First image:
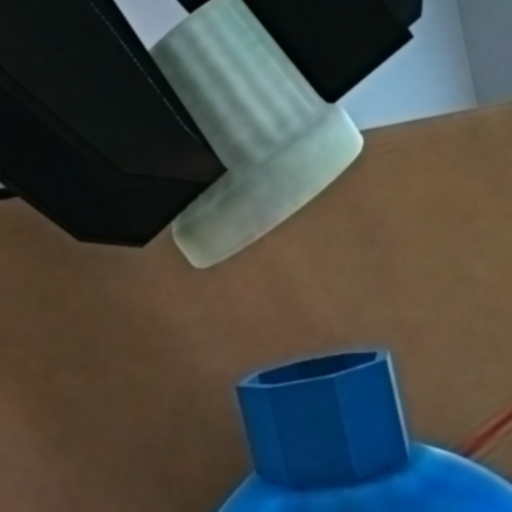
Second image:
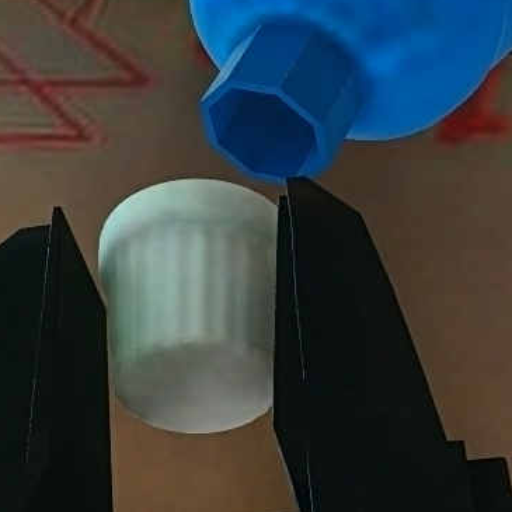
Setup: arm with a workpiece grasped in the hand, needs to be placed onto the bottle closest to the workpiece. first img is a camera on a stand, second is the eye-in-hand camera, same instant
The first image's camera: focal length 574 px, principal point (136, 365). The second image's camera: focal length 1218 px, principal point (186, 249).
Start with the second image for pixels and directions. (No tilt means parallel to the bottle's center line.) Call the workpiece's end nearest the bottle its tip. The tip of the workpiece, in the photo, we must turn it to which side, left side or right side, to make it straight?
right
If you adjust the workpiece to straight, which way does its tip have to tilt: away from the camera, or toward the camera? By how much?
Toward the camera, 13 degrees
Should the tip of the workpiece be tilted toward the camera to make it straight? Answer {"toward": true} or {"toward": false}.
{"toward": true}
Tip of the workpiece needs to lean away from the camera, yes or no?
No
